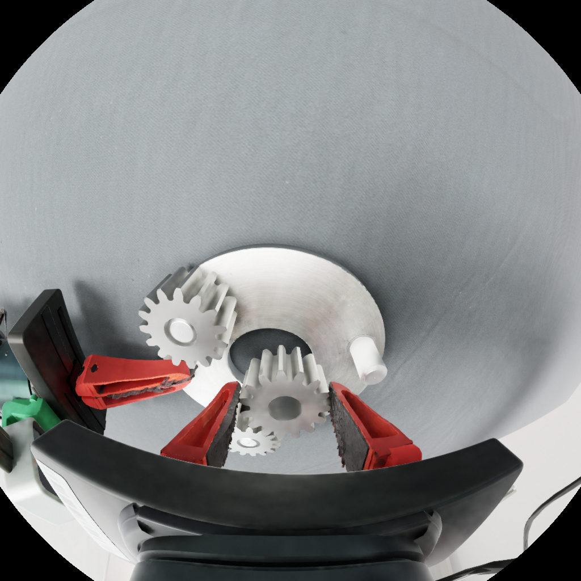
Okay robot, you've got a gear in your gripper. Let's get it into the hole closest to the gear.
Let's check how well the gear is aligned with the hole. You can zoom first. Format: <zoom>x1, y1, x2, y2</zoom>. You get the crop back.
<zoom>190, 280, 370, 460</zoom>
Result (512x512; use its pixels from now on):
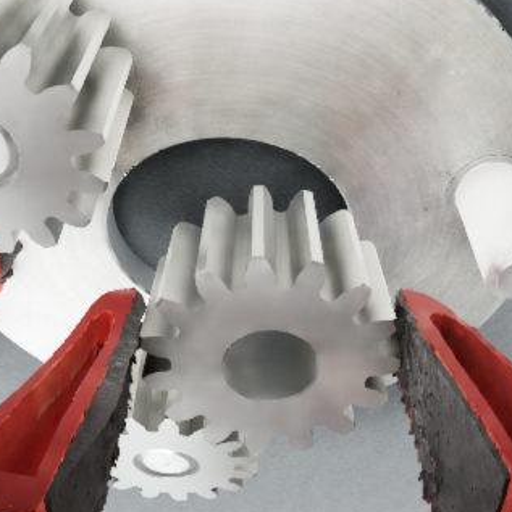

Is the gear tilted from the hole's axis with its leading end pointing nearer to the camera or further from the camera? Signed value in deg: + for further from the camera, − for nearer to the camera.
14

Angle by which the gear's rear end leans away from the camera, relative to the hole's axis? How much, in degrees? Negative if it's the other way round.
-14

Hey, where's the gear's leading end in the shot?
(268, 283)

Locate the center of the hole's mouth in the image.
(228, 238)

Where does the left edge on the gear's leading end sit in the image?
(157, 279)

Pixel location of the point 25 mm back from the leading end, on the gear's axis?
(270, 365)

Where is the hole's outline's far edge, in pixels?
(229, 317)

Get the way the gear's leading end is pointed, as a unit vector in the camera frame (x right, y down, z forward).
[-0.03, -0.21, 0.98]

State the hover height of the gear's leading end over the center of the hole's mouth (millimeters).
12.8 mm

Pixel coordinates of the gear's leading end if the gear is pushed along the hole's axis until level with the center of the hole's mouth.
(267, 238)

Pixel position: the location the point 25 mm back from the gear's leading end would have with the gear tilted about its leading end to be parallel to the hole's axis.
(271, 389)

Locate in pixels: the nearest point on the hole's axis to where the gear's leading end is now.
(226, 283)
